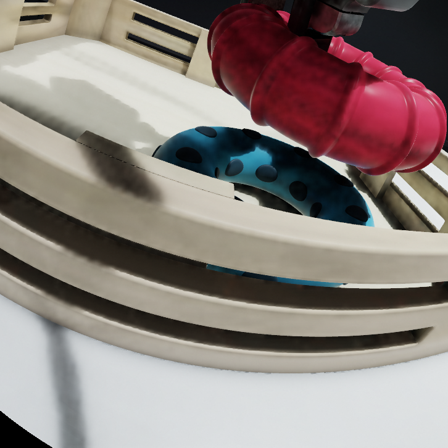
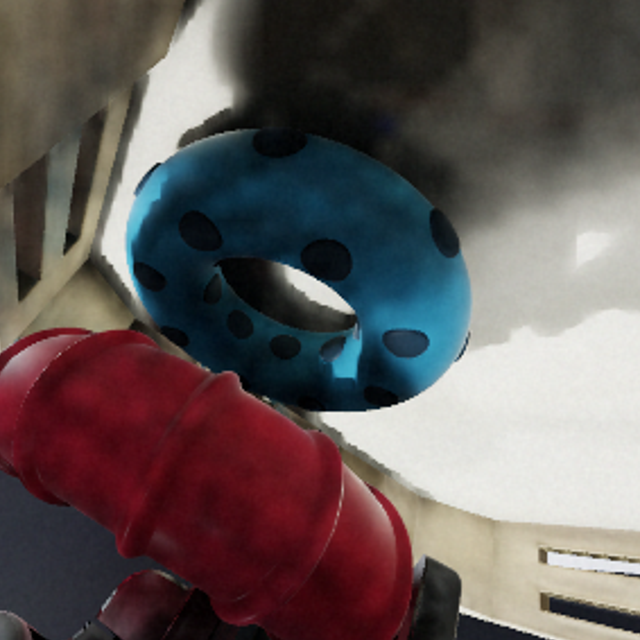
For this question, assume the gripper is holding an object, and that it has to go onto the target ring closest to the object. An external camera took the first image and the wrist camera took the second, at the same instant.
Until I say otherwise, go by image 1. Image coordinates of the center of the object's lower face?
(313, 112)

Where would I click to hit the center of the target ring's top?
(277, 169)

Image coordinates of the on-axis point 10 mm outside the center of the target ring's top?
(287, 148)

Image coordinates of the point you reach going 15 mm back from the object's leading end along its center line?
(331, 78)

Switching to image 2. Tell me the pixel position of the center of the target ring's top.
(267, 342)

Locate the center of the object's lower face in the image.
(225, 440)

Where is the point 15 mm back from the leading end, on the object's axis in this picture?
(191, 498)

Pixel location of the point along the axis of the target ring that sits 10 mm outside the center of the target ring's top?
(253, 373)

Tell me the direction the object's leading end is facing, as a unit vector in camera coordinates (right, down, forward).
[0.46, -0.71, 0.53]

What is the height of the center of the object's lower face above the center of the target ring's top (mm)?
26.9

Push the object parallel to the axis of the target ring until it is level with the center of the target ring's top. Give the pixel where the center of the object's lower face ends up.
(264, 351)

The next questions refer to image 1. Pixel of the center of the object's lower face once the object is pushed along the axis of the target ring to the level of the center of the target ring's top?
(287, 170)

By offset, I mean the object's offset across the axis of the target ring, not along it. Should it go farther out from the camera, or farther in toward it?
Farther in toward the camera, 3.6 mm.

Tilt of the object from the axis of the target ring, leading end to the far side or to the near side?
Far side

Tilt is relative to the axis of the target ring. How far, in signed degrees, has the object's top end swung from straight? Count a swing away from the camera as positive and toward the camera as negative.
-5°

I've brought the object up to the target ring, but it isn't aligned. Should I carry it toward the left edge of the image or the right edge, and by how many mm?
The left edge, 3.8 mm

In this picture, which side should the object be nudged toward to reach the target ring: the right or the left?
It should be nudged toward the left.
